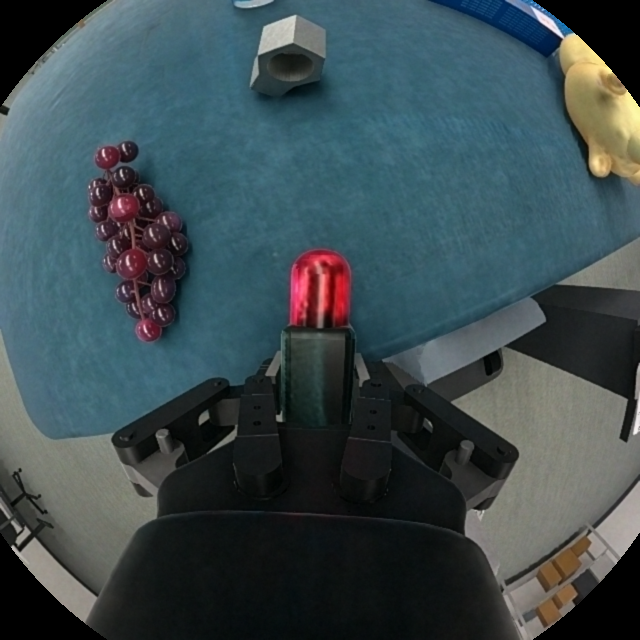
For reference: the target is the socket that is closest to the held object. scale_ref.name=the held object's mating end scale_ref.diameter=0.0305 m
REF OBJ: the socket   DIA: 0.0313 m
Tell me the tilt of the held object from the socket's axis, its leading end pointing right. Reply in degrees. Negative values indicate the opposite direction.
1

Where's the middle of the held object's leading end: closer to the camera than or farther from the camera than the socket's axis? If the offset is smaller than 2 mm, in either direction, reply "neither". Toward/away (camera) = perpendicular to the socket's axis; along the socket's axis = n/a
Closer

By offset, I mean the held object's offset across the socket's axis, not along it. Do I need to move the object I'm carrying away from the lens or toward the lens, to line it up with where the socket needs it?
I need to move it away from the lens.

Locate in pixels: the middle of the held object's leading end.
(322, 250)

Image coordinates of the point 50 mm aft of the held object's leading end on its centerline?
(319, 345)

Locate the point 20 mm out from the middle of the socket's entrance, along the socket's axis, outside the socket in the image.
(288, 86)

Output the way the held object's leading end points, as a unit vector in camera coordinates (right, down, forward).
[0.03, -0.99, -0.13]

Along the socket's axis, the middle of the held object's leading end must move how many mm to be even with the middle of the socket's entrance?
131.9 mm

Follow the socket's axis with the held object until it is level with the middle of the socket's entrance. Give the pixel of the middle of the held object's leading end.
(323, 63)
